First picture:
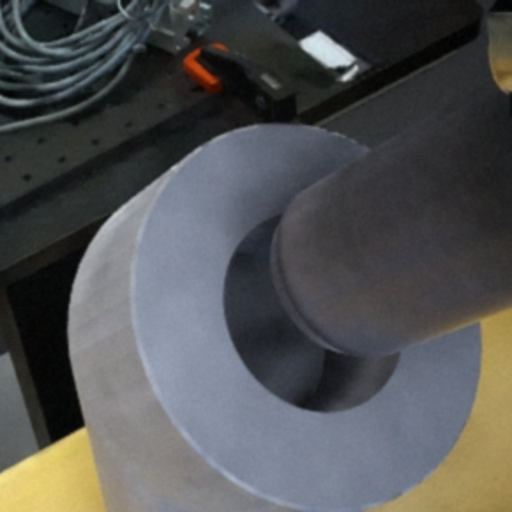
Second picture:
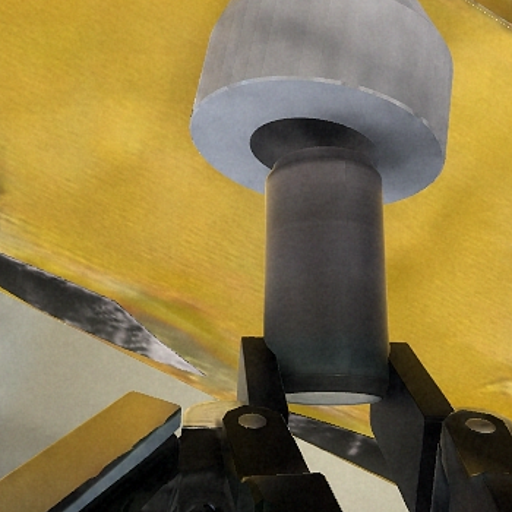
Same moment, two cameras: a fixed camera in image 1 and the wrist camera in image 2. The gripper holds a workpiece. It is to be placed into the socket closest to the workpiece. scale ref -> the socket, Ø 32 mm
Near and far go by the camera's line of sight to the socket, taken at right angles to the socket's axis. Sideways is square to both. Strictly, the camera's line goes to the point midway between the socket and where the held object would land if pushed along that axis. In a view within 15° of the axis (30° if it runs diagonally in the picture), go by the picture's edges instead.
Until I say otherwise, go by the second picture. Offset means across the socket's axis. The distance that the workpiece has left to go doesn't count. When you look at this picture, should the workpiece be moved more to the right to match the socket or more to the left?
left
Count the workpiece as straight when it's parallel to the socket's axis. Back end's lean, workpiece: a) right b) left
a
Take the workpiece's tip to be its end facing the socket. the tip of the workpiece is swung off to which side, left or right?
left
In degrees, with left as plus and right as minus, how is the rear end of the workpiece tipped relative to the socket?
-9.1°
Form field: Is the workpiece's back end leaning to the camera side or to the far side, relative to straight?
The back end leans 2.7° to the far side.
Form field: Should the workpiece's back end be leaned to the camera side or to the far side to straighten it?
The back end should be leaned 2.7° to the camera side.
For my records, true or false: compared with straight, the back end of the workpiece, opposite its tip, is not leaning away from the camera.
False
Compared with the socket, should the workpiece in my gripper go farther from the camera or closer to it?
It should go farther from the camera.
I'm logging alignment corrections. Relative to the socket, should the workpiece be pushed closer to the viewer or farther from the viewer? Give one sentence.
It should be pushed farther from the viewer.
